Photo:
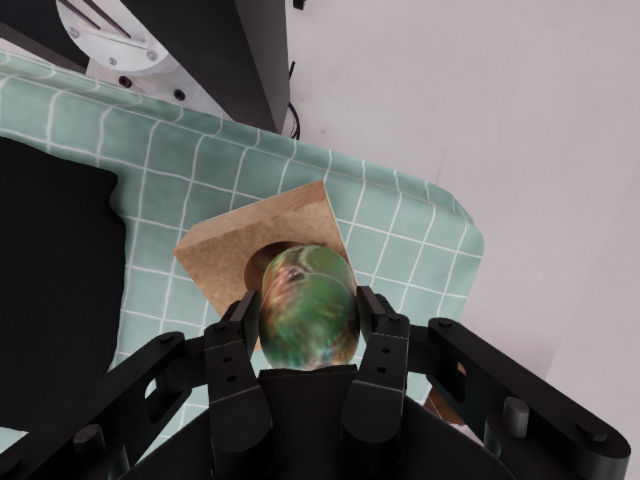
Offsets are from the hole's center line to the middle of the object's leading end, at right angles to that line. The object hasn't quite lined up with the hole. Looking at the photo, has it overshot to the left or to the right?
It has overshot to the right.
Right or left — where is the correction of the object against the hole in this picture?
Left
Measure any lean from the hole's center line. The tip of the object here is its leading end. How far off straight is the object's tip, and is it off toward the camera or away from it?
8°, away from the camera
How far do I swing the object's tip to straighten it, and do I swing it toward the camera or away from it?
8°, toward the camera
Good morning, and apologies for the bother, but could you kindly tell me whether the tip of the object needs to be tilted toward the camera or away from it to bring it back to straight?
Toward
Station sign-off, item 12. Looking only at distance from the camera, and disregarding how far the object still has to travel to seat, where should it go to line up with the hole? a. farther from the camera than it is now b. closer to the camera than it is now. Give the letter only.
a
